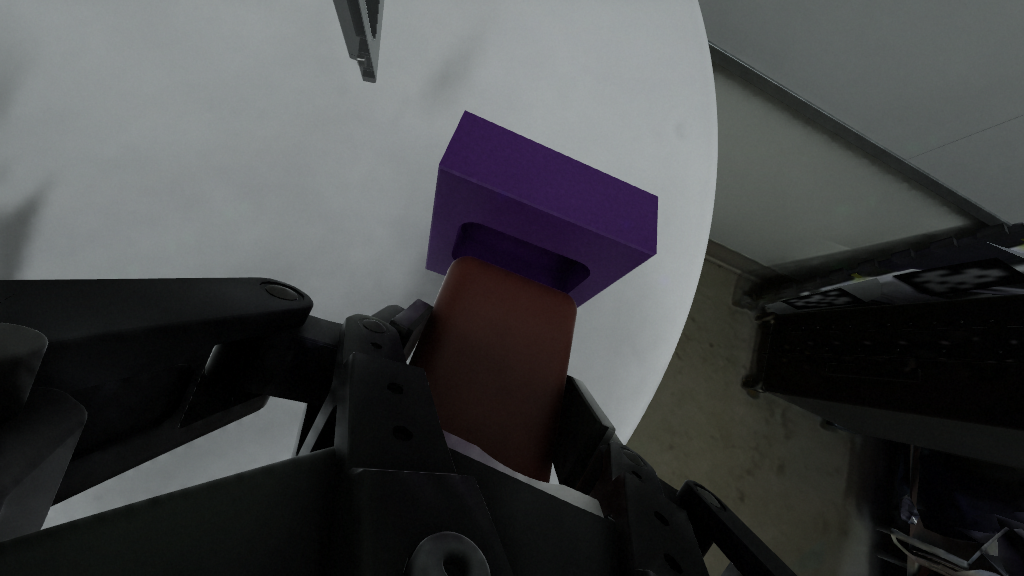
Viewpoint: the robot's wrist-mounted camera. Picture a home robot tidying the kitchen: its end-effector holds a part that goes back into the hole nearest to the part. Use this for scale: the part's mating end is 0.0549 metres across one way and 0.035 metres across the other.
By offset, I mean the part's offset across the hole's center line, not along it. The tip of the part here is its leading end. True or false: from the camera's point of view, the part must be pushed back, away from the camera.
False
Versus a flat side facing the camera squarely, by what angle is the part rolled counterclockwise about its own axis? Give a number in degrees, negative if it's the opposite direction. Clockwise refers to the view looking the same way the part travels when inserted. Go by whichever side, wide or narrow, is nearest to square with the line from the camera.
-10
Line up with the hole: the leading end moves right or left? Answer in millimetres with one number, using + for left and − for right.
0
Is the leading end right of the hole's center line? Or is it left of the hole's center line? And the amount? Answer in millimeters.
0 mm
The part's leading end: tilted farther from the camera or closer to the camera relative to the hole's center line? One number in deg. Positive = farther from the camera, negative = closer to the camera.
2
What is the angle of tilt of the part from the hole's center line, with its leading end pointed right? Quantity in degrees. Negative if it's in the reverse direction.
1
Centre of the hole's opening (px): x=517, y=265
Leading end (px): x=511, y=286
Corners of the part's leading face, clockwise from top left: x=465, y=250, x=575, y=293, x=548, y=316, x=454, y=281
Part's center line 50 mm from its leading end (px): x=477, y=402
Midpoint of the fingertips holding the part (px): x=492, y=357
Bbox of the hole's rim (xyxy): [449, 216, 598, 301]
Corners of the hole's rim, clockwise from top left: x=461, y=216, x=598, y=269, x=559, y=301, x=449, y=261
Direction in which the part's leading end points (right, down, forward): [0.24, -0.84, 0.49]
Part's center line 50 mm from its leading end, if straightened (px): x=480, y=403
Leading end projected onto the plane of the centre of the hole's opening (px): x=514, y=274
